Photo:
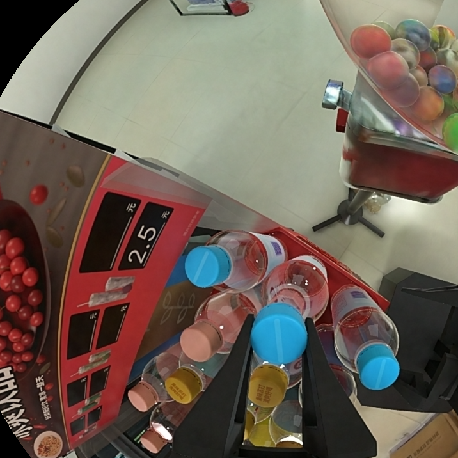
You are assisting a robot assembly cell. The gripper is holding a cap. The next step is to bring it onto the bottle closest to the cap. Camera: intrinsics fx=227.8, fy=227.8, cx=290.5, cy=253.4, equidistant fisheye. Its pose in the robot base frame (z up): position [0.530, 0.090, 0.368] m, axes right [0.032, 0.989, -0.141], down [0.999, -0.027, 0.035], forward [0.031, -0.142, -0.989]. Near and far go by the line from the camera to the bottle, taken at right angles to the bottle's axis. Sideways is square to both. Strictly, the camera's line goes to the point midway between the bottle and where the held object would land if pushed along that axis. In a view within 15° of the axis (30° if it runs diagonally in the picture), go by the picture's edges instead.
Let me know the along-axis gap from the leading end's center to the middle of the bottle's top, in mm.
17 mm

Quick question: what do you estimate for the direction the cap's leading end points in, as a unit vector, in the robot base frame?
[-0.02, -0.19, -0.98]

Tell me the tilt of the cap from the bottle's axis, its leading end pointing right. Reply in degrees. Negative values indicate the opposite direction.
-10

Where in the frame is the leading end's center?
(279, 326)

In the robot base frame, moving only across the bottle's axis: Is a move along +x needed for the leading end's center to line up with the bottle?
No

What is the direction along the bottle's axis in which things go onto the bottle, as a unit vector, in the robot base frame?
[0.00, 0.00, -1.00]

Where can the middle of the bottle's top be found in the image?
(284, 312)

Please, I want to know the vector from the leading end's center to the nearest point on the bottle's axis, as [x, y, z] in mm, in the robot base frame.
[-4.0, 0.3, 0.0]

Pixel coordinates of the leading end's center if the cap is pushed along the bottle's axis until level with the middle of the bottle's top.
(284, 318)

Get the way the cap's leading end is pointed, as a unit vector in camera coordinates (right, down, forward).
[-0.05, -0.05, 1.00]

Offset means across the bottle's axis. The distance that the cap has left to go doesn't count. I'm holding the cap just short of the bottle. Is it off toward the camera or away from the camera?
It's off away from the camera.

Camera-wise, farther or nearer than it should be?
Farther

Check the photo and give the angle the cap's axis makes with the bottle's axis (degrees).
11°
